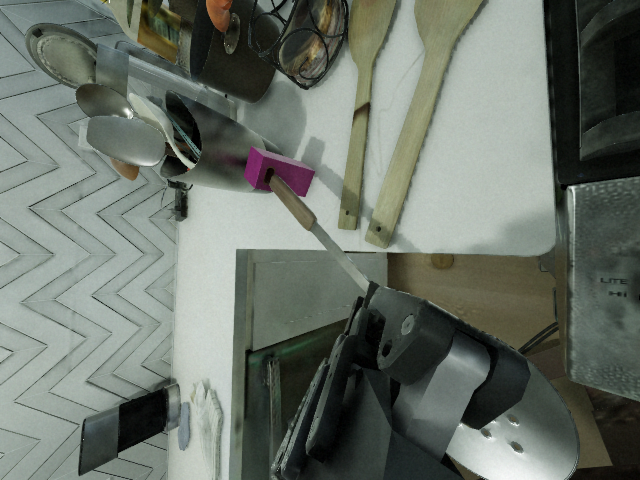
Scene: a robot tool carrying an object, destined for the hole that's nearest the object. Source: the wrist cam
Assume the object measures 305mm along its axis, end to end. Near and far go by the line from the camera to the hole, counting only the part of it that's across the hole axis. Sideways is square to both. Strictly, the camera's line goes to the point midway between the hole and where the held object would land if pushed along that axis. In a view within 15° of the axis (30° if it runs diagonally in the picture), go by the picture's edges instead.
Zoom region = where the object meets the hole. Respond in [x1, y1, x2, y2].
[230, 140, 330, 240]
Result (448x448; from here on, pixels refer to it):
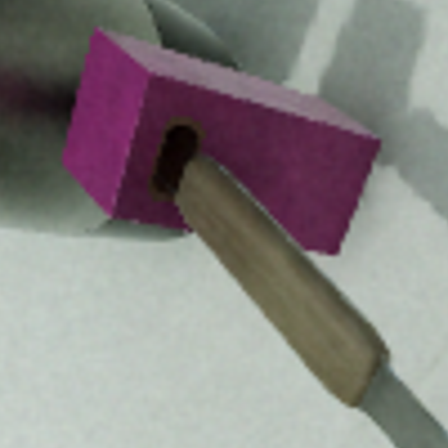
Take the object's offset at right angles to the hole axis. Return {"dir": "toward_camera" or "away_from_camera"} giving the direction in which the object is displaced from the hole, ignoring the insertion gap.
{"dir": "away_from_camera"}
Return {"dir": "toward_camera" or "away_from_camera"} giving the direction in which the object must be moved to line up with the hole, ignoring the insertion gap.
{"dir": "toward_camera"}
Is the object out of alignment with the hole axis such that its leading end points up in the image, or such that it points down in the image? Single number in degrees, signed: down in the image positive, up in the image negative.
-3
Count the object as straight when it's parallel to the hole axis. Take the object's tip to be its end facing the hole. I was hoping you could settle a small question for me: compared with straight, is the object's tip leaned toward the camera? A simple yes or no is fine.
Yes
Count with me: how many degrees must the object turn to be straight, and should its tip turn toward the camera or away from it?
4 degrees, away from the camera.
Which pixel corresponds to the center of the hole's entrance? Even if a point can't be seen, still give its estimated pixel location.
(175, 160)
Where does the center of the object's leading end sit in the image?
(190, 178)
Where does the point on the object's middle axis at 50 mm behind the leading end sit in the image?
(276, 272)
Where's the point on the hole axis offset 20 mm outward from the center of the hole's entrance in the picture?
(206, 189)
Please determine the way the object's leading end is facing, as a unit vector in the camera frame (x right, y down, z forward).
[-0.56, -0.64, 0.53]
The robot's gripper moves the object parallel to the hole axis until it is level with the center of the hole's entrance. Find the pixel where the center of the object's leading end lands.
(185, 173)
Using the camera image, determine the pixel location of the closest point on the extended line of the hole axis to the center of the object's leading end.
(181, 166)
